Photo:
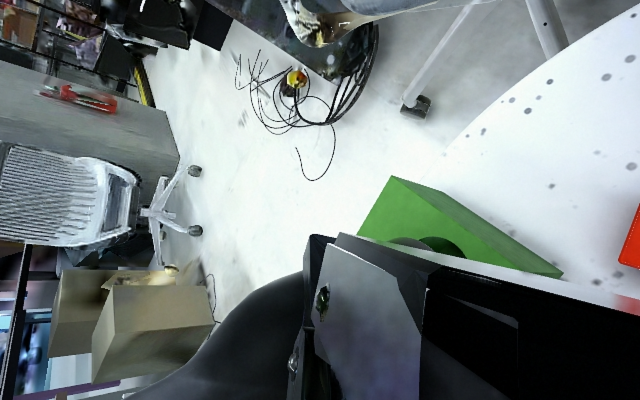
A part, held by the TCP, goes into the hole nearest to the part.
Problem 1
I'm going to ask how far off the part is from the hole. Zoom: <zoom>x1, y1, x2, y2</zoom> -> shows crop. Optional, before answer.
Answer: <zoom>210, 30, 580, 400</zoom>
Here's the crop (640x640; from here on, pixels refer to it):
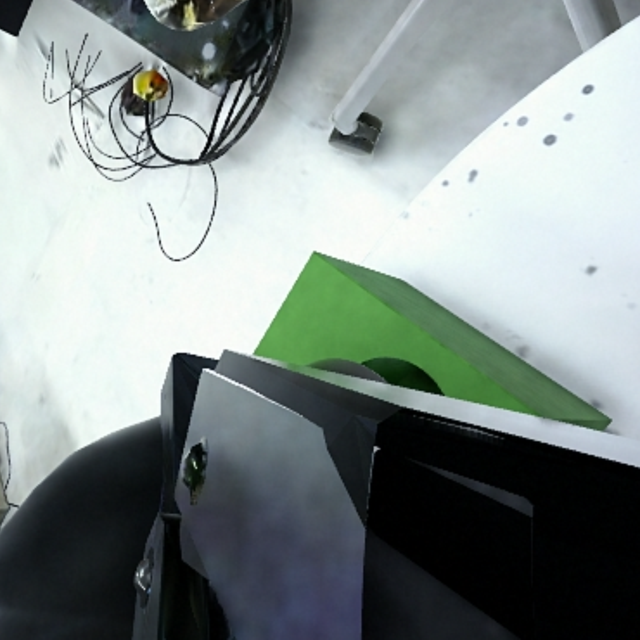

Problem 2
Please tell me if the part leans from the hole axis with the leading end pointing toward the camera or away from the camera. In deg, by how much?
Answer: away, 4 degrees

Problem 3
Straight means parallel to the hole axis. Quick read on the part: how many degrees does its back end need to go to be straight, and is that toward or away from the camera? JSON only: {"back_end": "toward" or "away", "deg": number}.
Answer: {"back_end": "away", "deg": 4}

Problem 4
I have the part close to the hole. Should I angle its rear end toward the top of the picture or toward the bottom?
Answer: Top

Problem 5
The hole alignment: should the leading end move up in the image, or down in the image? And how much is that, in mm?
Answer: up, 0.5 mm
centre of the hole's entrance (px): (385, 425)
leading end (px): (344, 427)
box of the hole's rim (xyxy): [328, 357, 453, 496]
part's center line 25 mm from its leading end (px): (282, 463)
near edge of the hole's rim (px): (453, 424)
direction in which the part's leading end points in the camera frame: [0.67, -0.10, 0.74]
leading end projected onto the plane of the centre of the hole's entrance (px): (387, 427)
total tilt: 16 degrees
